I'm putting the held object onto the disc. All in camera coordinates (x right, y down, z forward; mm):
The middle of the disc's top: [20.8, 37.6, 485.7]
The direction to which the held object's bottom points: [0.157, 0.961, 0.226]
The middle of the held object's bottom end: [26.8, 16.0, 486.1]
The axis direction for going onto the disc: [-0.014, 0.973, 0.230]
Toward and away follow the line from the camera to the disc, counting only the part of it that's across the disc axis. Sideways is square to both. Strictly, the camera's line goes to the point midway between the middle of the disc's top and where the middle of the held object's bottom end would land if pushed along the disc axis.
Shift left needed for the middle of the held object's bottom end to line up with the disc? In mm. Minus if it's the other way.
+5
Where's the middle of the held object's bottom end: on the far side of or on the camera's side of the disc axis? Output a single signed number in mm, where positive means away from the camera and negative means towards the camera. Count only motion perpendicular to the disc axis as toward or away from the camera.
+6
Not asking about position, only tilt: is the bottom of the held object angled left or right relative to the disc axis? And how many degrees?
Right, 10°
